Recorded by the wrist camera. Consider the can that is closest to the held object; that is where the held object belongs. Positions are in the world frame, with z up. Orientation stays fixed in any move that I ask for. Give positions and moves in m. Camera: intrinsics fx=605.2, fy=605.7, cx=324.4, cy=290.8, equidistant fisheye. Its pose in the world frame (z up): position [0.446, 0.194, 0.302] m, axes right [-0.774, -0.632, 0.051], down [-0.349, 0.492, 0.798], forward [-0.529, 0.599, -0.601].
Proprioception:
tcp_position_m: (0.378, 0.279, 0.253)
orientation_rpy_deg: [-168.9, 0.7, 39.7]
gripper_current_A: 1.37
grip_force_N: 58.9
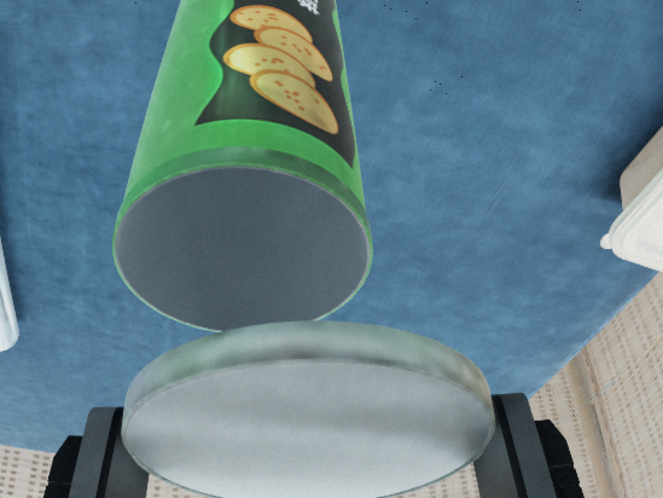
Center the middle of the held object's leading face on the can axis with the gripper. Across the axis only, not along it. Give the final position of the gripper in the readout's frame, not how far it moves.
(0.382, 0.299, 0.253)

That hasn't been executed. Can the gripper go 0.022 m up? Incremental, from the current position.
(0.000, 0.000, 0.022)
